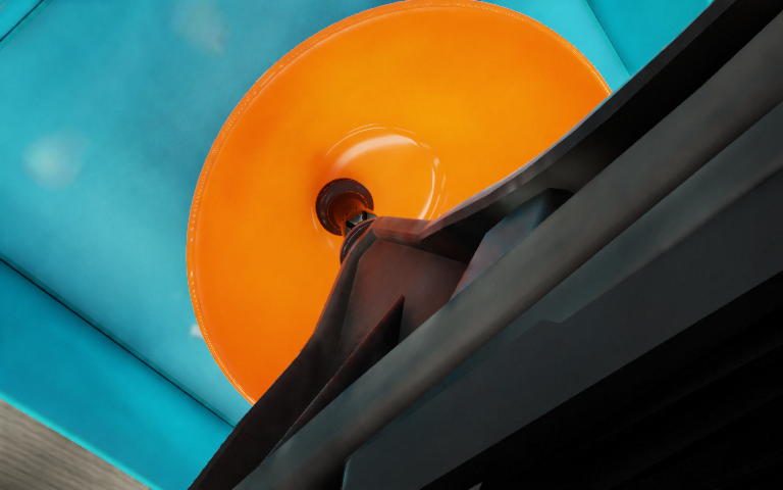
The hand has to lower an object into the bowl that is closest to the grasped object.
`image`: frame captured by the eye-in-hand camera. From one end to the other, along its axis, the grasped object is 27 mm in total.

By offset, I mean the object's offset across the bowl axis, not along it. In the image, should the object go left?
No
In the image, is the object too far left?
Yes
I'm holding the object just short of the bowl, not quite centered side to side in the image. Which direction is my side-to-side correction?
Rightward.
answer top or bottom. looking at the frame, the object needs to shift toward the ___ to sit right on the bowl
bottom
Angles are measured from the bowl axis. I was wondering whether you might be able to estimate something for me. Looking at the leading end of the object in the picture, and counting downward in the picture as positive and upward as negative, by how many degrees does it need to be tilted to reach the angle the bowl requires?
-4°
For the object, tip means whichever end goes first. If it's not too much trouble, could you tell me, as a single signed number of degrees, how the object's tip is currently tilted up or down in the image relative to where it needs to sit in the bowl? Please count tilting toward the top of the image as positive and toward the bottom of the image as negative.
-4°
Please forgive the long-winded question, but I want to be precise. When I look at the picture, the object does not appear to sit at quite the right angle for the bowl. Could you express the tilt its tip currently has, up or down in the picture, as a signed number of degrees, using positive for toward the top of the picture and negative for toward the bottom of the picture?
-4°
